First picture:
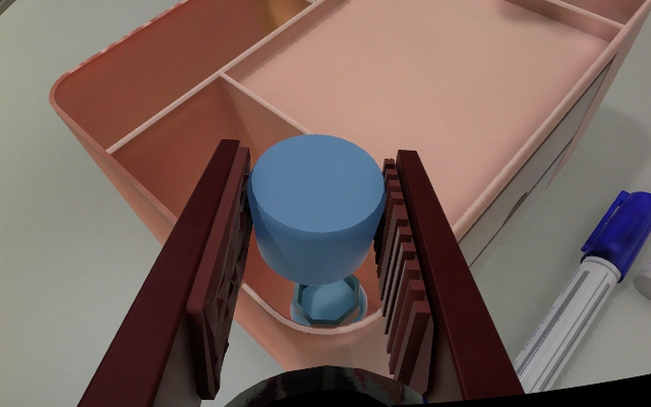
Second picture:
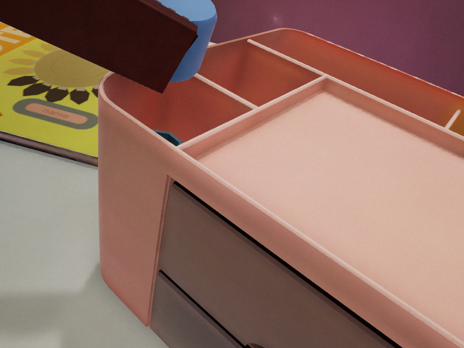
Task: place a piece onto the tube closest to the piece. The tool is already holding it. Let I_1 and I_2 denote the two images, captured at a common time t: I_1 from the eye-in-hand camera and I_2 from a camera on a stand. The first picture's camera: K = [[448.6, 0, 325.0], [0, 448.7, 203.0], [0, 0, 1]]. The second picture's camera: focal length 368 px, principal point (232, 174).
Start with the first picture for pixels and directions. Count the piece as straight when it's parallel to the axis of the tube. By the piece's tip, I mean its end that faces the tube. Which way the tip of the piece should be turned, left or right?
It should be turned to the right.
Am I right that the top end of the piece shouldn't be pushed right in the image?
Yes
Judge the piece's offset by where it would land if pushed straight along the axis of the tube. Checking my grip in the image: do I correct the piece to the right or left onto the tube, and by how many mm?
Right, 0.7 mm
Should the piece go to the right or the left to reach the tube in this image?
The right
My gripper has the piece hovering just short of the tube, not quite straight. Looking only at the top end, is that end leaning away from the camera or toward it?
Away from the camera.
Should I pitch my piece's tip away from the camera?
Yes.
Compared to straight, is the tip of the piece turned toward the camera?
Yes
